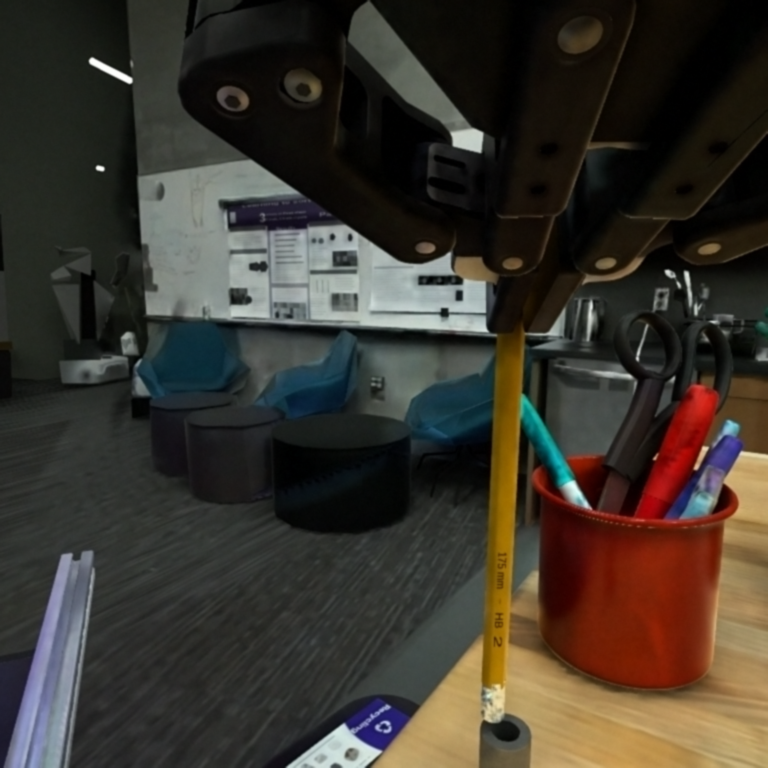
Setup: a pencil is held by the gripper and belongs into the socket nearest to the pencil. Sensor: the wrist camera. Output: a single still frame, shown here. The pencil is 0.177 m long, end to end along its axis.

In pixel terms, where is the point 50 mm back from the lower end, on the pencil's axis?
(499, 575)
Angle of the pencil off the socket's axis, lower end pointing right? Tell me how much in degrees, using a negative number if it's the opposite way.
-1
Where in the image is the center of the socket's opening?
(505, 730)
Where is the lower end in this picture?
(492, 714)
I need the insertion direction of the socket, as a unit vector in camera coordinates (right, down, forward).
[0.01, 0.98, 0.18]
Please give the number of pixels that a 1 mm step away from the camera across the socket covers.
2.2
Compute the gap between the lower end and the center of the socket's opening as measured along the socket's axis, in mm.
4 mm
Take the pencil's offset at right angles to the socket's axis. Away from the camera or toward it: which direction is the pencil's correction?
Toward the camera.
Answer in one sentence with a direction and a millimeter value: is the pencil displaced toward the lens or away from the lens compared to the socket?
It is displaced 2 mm away from the lens.
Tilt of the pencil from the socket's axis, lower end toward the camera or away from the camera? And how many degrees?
Away, 1°
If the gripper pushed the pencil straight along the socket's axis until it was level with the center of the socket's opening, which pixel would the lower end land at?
(492, 725)
